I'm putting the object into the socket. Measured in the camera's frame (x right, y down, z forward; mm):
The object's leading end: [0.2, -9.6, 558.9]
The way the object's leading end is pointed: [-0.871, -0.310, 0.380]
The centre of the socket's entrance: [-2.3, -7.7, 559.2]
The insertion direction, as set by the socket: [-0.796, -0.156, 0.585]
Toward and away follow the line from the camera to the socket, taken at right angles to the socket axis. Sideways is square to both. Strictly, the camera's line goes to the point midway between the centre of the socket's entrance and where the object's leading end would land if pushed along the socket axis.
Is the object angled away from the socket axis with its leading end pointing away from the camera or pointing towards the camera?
towards
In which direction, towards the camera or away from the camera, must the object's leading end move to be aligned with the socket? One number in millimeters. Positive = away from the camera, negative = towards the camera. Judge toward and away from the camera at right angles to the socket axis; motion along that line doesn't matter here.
-1.0
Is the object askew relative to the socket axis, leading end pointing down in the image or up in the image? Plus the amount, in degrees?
up, 8°
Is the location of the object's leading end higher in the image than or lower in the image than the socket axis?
higher
